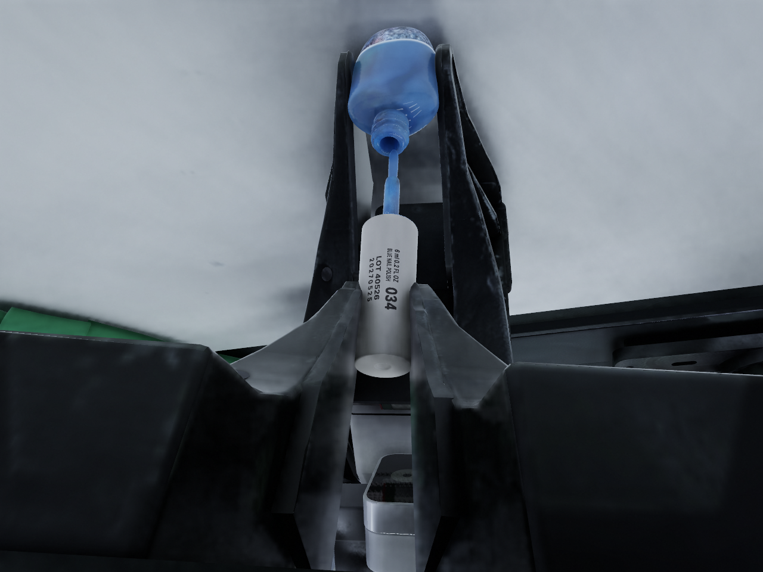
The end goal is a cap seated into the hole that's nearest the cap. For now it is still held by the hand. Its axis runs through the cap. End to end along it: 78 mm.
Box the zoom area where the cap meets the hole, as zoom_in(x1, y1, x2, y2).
zoom_in(350, 110, 460, 220)
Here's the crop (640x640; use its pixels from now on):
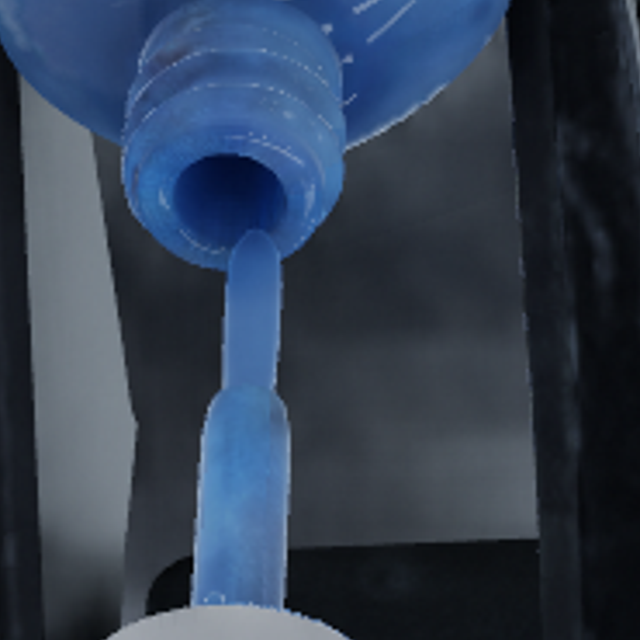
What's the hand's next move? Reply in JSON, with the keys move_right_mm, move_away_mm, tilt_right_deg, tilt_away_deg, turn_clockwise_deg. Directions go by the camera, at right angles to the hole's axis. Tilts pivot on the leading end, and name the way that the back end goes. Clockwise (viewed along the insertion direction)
{"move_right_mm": -1.7, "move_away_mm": -2.4, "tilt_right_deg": -1, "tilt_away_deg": -1, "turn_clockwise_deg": 0}
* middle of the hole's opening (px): (229, 200)
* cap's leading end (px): (256, 237)
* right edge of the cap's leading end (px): (280, 239)
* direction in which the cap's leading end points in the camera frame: [0.05, -0.84, 0.54]
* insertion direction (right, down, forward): [0.06, -0.83, 0.56]
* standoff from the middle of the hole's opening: 0.2 mm
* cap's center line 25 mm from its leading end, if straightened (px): (234, 565)
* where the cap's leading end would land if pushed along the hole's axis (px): (256, 235)
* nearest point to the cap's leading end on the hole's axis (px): (228, 203)
